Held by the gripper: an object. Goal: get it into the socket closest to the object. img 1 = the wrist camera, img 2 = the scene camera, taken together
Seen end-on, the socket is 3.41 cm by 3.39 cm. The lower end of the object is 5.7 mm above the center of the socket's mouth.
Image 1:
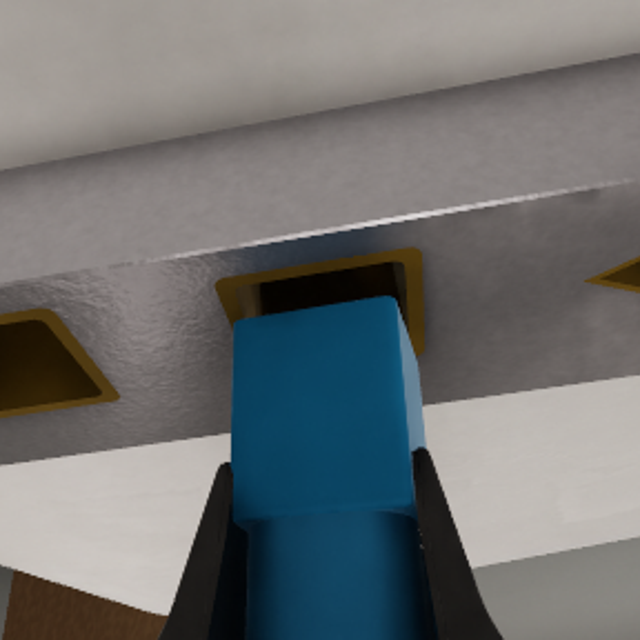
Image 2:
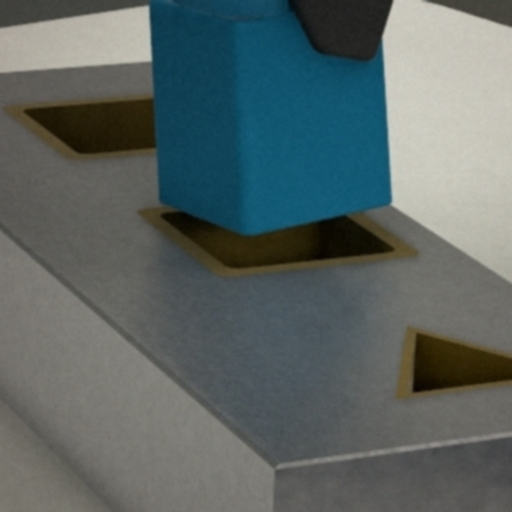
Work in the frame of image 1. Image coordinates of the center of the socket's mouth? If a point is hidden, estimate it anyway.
(328, 321)

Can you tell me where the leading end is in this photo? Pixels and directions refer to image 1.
(330, 344)

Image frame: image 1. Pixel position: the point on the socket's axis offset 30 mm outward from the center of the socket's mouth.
(344, 452)

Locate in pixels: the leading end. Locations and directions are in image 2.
(274, 202)

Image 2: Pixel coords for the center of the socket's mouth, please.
(276, 232)

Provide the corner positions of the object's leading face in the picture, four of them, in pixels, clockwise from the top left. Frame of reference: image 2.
(154, 201), (301, 170), (397, 204), (246, 237)

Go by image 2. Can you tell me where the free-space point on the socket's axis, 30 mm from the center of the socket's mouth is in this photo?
(283, 75)

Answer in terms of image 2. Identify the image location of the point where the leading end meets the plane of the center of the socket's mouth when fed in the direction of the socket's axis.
(273, 232)

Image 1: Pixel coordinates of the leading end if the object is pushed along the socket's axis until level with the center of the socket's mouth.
(327, 322)

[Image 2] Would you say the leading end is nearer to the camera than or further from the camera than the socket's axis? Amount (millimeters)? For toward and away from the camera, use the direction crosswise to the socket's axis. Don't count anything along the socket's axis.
0 mm

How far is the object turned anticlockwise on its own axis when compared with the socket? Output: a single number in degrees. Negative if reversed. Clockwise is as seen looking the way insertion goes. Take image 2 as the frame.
+7

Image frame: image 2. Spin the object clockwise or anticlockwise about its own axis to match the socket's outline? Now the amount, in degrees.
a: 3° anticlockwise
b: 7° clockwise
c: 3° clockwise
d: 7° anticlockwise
b

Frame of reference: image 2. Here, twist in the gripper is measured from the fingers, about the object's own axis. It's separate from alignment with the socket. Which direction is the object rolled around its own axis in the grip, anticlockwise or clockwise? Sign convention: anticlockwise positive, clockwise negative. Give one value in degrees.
+6

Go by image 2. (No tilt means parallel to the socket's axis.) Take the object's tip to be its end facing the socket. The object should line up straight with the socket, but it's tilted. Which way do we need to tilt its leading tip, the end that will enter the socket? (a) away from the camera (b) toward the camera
a

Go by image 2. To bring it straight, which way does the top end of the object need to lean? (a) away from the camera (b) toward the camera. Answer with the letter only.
b

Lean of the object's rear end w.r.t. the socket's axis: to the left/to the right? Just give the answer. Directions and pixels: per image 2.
Left
